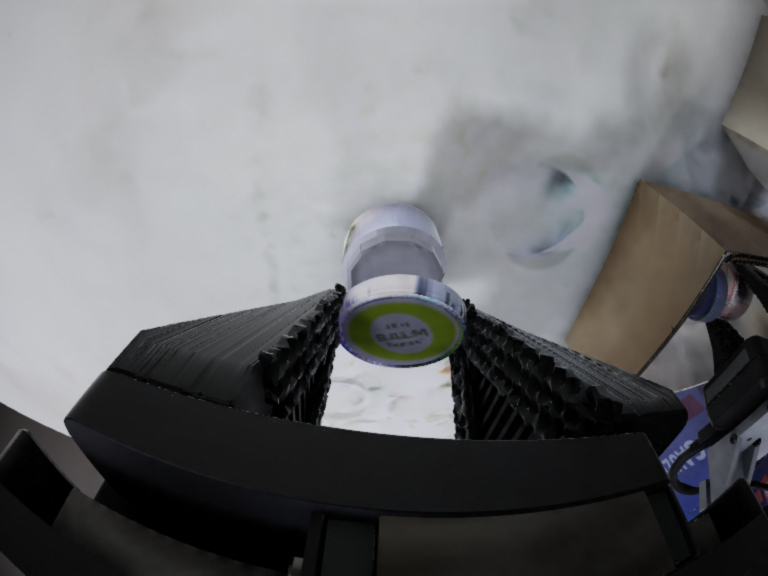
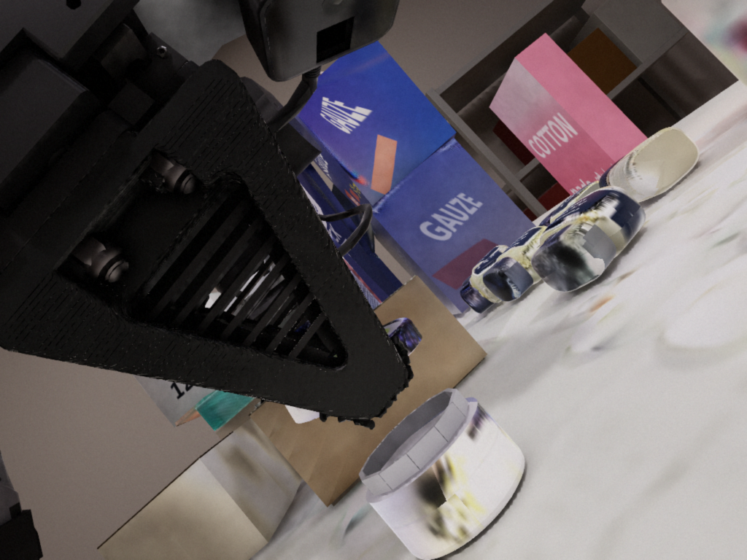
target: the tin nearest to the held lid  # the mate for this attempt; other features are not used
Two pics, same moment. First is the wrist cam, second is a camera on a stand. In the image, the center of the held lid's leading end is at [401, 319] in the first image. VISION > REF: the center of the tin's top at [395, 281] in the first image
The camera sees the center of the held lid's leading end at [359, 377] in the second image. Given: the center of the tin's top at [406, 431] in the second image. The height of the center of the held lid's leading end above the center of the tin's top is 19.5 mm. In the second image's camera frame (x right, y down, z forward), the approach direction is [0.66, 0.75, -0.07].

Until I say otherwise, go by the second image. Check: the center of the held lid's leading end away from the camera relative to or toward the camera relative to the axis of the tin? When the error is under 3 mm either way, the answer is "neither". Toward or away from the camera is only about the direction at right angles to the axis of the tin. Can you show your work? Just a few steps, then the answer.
The second image: leading end at [359, 377], tin at [406, 431]
The first image: leading end at [401, 319], tin at [395, 281]
Let g be the gap along the axis, d the offset away from the second image's camera, and s the offset to the right in the second image
s ≈ -0.2 mm
In the second image it looks 19.2 mm out along the axis: 0.98 g + 0.2 d = 19.2
In the first image it looks 0.7 mm across the axis (right is positive): 0.98 d - 0.21 s = 0.7
Solving: g = 19.5 mm, d = 0.7 mm
=> neither

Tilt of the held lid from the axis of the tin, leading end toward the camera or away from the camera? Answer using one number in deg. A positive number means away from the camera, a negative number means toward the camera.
+6

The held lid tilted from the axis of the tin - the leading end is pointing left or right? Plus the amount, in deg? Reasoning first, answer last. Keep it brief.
Leading end at [359, 377]
10 mm back along its center line: [339, 347]
If it were straight, that would be at [335, 350]
The difference has a component of 4.6 px right
At about 3.65 px/mm, that's 4.6 / 3.65 = 1.3 mm
Its tail end leans asin(1.3 / 10) = 7° that way, so its leading end points left
=> Left, 7°

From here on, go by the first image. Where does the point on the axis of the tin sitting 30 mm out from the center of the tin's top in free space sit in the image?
[401, 345]

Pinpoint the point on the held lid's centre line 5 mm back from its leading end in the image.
[400, 332]

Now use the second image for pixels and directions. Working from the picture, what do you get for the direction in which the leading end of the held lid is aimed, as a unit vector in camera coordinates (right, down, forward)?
[0.55, 0.83, 0.02]

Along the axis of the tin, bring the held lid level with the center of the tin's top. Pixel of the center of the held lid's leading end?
[406, 431]

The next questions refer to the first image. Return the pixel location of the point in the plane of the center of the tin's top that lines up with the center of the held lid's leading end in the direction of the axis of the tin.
[396, 280]

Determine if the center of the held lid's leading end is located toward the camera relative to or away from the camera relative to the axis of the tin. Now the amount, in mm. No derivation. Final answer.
Toward, 0.1 mm
